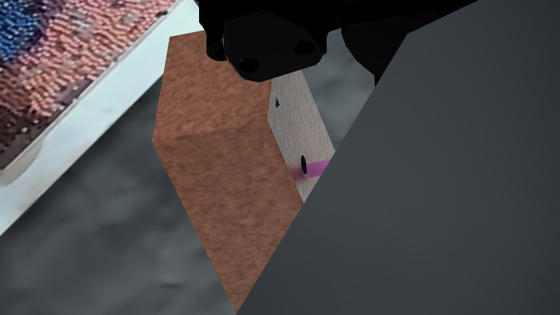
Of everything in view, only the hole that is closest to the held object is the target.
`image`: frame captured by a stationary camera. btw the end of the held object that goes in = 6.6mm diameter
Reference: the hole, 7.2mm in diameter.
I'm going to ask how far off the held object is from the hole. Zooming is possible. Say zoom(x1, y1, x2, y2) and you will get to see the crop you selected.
zoom(250, 130, 350, 230)
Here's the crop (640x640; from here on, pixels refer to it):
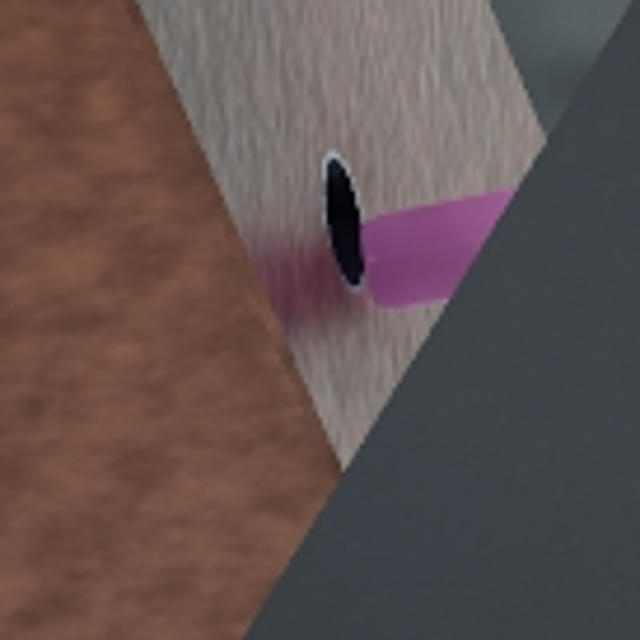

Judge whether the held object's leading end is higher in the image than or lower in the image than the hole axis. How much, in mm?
Lower, 2.6 mm

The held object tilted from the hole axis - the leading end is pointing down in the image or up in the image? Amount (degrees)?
0 degrees
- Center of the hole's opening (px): x=344, y=222
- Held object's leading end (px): x=371, y=265
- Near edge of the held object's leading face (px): x=363, y=267
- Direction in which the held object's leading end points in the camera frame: [-0.97, 0.18, 0.18]

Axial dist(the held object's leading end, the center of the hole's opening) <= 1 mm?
Yes
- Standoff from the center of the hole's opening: 0.8 mm
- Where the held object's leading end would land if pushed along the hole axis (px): x=356, y=268
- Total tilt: 5 degrees
